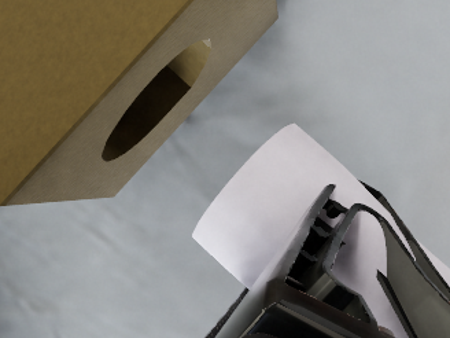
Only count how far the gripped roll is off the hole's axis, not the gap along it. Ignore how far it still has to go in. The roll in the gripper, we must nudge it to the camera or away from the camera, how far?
Away from the camera, 3.2 mm.
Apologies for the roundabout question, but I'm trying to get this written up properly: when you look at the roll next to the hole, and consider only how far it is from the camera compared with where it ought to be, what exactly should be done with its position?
Move it farther from the camera
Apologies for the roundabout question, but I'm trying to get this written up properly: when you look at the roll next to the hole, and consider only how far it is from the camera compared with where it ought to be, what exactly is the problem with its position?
It's too close to the camera
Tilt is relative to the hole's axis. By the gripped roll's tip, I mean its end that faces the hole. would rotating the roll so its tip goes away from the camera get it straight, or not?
no
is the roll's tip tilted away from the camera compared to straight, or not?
yes
